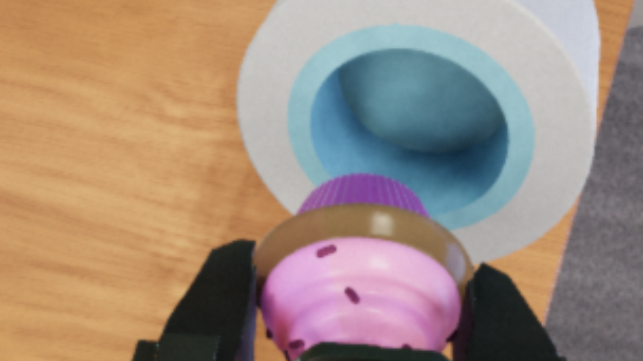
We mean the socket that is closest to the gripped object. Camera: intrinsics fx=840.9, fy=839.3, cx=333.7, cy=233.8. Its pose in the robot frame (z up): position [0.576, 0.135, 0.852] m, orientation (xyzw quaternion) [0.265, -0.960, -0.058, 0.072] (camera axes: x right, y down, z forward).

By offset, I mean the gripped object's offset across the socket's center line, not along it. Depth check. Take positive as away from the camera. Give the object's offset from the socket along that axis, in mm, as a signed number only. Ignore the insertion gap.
+9.6
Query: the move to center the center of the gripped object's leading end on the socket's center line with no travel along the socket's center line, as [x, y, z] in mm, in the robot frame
[-1.4, -8.1, 6.6]
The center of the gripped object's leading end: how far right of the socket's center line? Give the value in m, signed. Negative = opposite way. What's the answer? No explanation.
-0.0043
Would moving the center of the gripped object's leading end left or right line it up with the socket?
Right
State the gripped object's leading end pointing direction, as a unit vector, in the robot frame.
[0.20, -0.58, -0.79]
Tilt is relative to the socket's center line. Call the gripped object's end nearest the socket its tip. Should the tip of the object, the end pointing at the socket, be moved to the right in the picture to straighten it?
Yes
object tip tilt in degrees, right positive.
-12.2
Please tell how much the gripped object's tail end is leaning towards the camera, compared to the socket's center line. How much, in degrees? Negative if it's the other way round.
-0.7
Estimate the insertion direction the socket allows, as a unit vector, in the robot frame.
[0.00, -0.64, -0.77]
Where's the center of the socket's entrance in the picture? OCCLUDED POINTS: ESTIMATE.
(406, 138)
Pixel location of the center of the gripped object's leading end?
(363, 215)
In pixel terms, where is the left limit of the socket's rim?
(310, 107)
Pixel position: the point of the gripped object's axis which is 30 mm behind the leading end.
(360, 308)
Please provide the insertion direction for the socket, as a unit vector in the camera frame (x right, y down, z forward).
[0.25, -0.66, 0.71]
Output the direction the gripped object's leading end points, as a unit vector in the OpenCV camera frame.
[0.04, -0.72, 0.70]
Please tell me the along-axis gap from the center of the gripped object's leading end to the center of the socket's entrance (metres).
0.0230 m
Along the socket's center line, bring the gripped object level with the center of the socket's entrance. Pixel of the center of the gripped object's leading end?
(382, 160)
